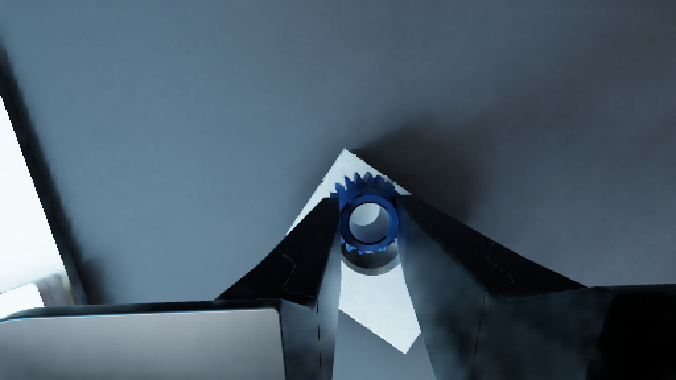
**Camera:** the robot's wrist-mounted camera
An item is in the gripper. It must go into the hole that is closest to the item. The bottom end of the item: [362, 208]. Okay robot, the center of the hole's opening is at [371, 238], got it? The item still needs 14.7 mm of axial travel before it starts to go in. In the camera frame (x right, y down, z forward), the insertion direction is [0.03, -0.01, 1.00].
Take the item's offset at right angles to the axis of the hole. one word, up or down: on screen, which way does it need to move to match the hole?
down
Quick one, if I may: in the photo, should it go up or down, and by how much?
Down, 10.9 mm
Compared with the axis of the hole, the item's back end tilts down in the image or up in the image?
Down
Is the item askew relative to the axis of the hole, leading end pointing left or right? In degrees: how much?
Left, 3 deg
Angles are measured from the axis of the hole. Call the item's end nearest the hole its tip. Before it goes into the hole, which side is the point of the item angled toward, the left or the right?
It's angled toward the left.
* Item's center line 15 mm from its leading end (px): [367, 219]
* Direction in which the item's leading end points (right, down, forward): [-0.03, -0.15, 0.99]
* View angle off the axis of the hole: 8 deg
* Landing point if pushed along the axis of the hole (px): [361, 206]
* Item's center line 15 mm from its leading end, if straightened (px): [364, 211]
